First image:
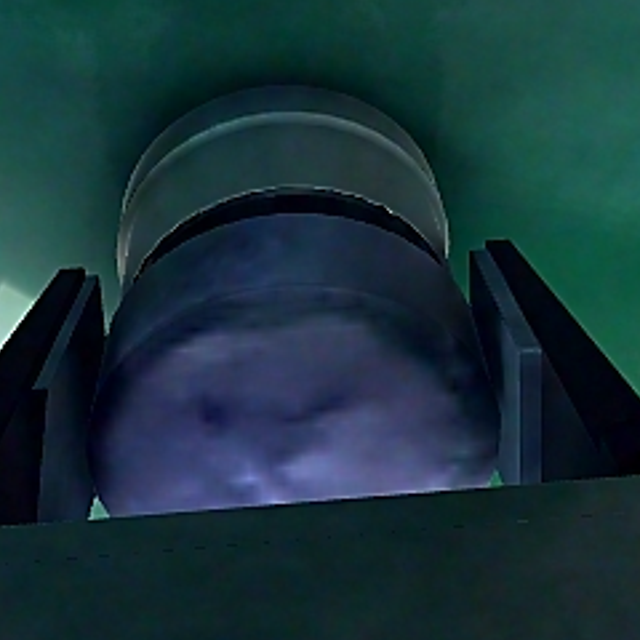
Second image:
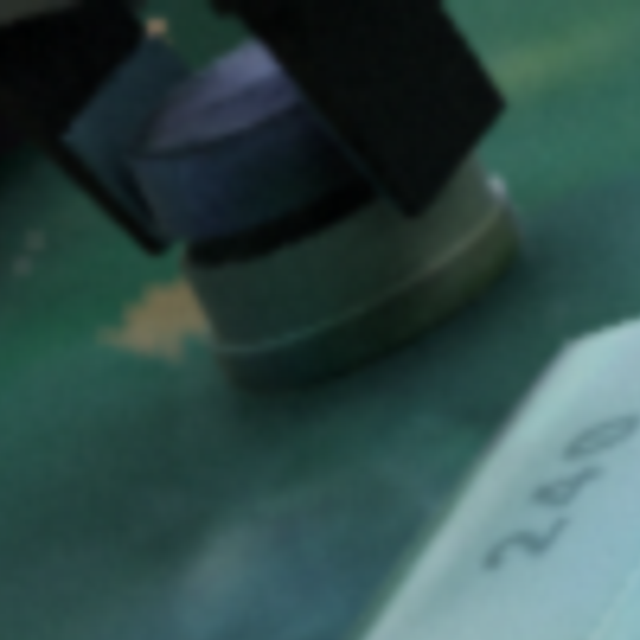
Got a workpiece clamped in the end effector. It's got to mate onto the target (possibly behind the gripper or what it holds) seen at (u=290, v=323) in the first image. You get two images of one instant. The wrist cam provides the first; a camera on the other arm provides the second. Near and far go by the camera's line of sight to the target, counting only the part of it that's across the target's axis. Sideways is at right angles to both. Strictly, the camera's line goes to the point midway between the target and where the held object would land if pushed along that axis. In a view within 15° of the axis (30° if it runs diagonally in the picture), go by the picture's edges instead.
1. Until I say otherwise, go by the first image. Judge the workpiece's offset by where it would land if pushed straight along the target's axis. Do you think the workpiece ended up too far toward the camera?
No
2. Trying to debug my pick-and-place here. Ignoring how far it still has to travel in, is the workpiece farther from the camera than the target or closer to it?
Farther
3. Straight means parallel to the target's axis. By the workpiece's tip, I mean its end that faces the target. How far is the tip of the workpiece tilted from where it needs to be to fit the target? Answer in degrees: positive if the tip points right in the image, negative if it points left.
+2°
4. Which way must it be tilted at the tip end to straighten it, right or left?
left
